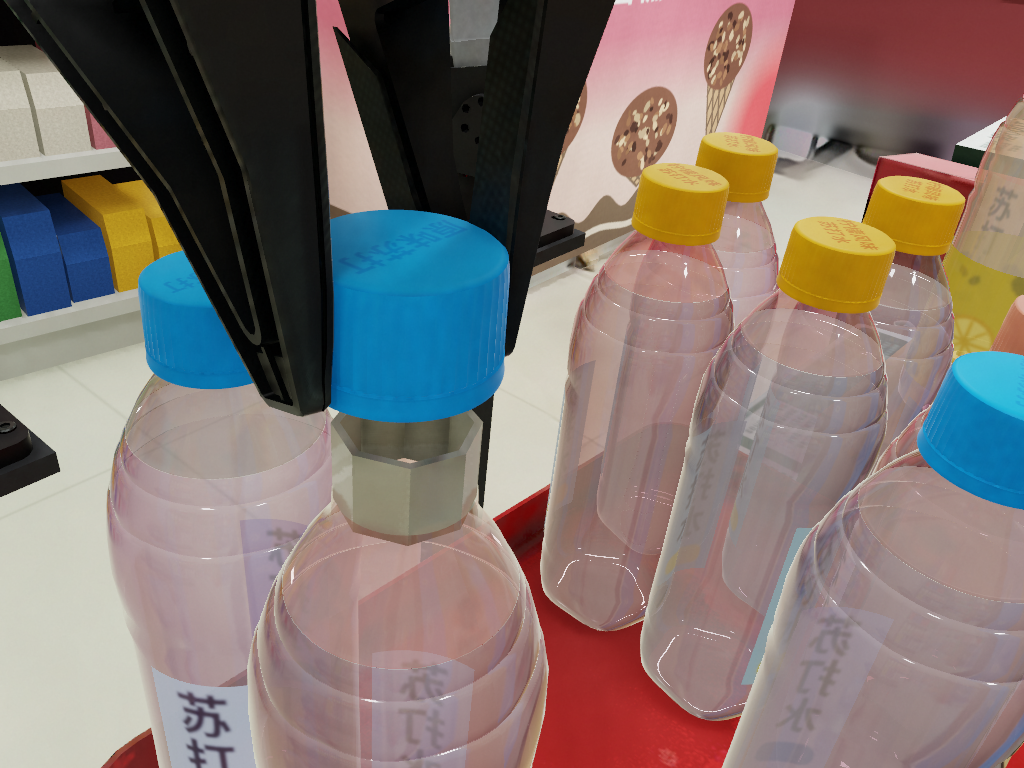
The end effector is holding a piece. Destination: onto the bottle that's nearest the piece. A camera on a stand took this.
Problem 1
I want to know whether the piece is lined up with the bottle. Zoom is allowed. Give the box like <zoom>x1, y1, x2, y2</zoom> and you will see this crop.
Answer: <zoom>140, 180, 610, 650</zoom>
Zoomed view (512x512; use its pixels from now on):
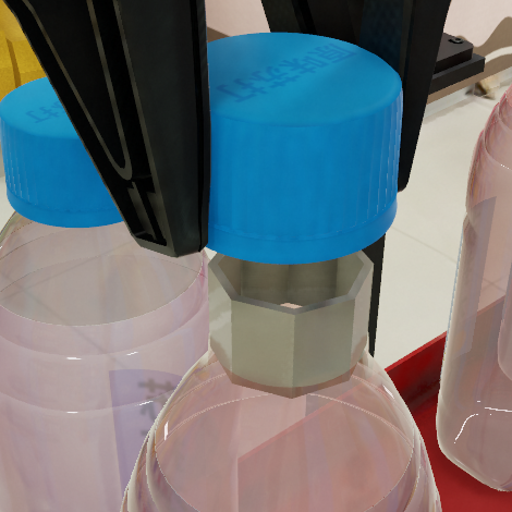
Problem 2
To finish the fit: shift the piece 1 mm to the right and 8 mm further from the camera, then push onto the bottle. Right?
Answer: Yes. It's already straight, so go ahead.
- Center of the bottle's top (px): (291, 263)
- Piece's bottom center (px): (285, 200)
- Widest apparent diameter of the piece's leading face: 227 px
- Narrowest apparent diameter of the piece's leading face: 115 px
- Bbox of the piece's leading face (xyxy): [169, 148, 397, 264]
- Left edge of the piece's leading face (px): (170, 197)
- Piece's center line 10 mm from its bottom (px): (286, 136)
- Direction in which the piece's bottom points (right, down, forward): [-0.09, 0.85, 0.52]
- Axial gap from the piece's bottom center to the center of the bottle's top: 16 mm
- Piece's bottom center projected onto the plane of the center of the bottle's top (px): (283, 292)
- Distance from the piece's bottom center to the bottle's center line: 8 mm
